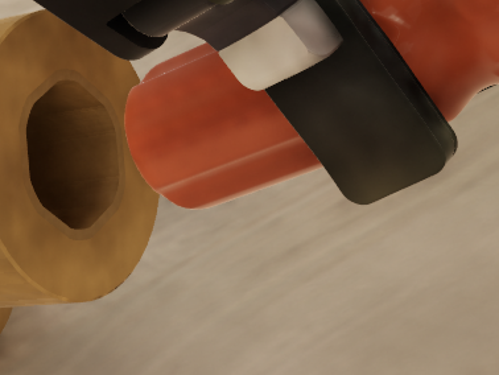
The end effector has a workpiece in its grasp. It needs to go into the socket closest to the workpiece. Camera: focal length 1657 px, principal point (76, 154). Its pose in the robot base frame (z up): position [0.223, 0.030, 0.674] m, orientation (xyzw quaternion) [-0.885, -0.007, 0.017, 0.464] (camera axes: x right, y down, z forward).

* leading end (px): (166, 142)
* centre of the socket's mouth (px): (74, 154)
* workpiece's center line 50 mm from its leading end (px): (372, 59)
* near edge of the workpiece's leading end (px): (122, 149)
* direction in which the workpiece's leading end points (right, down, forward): [-0.69, 0.29, 0.67]
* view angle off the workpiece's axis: 51 degrees
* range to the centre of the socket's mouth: 34.1 cm
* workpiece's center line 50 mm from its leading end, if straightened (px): (393, 111)
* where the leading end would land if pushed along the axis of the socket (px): (74, 155)
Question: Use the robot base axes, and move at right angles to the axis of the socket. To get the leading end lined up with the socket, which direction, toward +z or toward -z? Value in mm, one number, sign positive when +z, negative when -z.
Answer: 0.1
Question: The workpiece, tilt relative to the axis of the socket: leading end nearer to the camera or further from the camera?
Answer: further
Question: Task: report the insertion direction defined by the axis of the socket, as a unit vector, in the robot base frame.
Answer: [-0.80, 0.43, -0.42]
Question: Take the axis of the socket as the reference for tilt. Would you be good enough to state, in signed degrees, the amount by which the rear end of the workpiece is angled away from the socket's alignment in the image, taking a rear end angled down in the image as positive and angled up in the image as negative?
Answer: -11°
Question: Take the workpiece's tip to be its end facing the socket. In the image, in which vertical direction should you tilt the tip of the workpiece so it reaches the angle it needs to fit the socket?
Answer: Up
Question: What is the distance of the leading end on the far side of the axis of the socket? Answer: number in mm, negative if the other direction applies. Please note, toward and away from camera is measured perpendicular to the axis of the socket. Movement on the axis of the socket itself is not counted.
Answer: 0.0
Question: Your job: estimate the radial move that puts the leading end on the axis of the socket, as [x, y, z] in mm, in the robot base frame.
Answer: [0.0, 0.1, 0.1]
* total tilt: 12 degrees
